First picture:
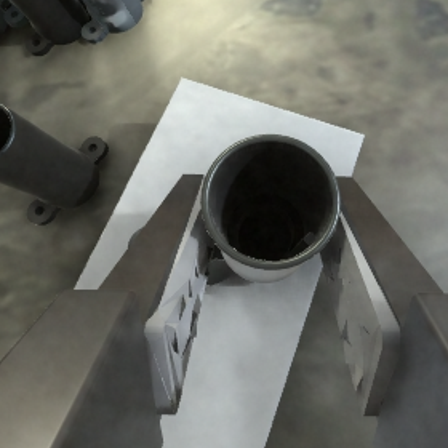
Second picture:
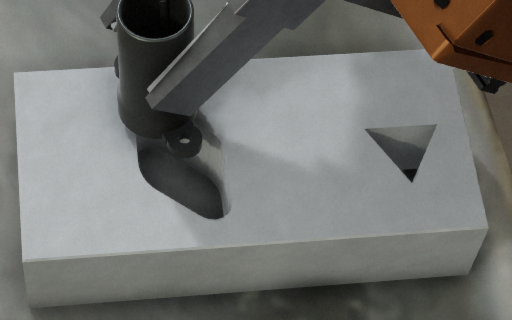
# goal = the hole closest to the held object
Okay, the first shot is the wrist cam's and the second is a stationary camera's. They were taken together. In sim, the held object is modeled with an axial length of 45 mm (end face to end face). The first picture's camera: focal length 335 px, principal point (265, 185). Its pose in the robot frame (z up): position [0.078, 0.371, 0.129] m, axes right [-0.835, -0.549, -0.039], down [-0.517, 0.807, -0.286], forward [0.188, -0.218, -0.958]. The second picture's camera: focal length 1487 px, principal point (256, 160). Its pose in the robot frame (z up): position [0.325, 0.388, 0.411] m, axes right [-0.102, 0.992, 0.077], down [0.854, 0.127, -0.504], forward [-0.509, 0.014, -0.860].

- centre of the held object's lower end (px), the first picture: (264, 239)
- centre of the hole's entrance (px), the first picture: (203, 240)
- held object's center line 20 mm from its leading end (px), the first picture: (266, 226)
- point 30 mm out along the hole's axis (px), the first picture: (172, 221)
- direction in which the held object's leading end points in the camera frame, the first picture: [-0.03, 0.29, 0.96]
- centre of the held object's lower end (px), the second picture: (157, 106)
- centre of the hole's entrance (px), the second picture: (182, 159)
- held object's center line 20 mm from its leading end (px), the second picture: (156, 65)
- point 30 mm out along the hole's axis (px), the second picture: (186, 105)
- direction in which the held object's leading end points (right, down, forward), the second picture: [-0.04, 0.55, 0.83]
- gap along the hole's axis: 4 mm
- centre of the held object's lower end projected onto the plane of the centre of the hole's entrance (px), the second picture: (157, 112)
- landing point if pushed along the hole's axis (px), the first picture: (264, 240)
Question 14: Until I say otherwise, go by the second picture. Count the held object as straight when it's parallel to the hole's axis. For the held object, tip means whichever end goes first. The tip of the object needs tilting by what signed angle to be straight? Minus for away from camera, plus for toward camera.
-3.1°
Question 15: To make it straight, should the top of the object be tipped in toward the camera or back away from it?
It should be tipped 3.1 degrees in toward the camera.
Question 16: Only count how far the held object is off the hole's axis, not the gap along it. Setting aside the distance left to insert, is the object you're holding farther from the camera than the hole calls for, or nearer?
Farther
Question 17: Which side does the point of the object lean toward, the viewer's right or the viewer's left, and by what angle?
The viewer's right, 2.2°
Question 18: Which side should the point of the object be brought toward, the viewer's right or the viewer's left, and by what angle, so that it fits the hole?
The viewer's left, 2.2°
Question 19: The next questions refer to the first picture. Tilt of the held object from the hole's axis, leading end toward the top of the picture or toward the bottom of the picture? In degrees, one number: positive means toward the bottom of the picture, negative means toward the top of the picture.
0.5
